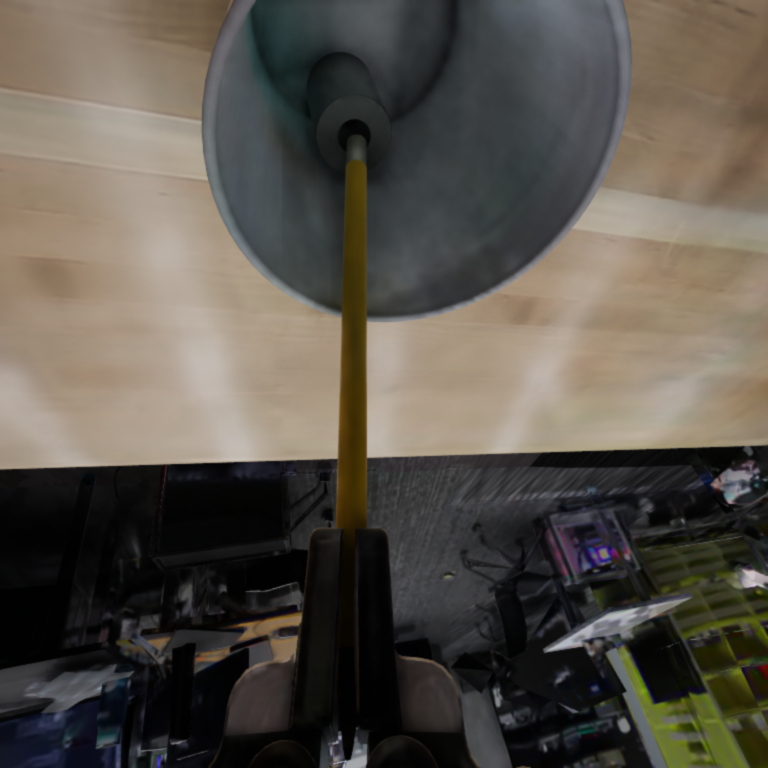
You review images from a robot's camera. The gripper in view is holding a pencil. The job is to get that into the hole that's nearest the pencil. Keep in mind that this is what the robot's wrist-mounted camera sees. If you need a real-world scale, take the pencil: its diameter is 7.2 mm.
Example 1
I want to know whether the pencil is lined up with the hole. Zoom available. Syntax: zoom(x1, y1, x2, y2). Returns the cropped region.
zoom(310, 110, 410, 210)
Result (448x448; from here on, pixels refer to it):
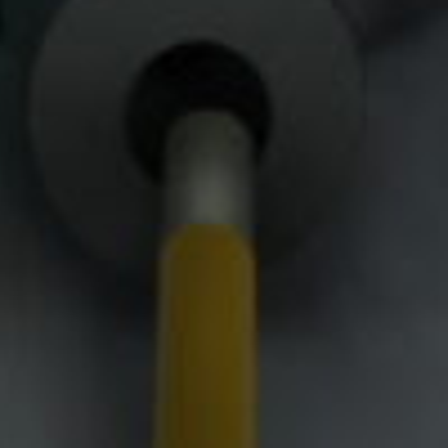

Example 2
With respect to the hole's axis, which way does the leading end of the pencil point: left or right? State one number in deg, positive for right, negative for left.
12

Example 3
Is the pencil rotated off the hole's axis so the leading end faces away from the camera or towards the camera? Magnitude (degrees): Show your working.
Leading end at (208, 134)
20 mm back along its center line: (206, 308)
If it were straight, that would be at (246, 257)
The difference has a component of 39.6 px away from the camera
At about 12.8 px/mm, that's 39.6 / 12.8 = 3.1 mm
Its rear end leans asin(3.1 / 20) = 9° that way, so its leading end points towards the camera
Answer: Towards, 9°

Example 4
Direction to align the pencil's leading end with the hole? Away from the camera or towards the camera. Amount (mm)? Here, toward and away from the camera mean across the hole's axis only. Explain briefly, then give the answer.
Leading end at (208, 134), hole at (198, 120)
Gap along the axis ≈ 3.6 mm
Pushed straight in, it lands at (202, 114)
Its miss has a component of 4.6 px towards the camera
Scale that way ≈ 12.59 px/mm
Offset = 4.6 / 12.59 = 0.4 mm
Answer: Away, 0.4 mm

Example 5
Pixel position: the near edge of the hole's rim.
(175, 45)

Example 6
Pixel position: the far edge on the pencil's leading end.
(220, 167)

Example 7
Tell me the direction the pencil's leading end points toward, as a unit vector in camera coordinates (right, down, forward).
[-0.02, -0.89, 0.45]

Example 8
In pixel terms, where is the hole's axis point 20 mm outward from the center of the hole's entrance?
(234, 240)
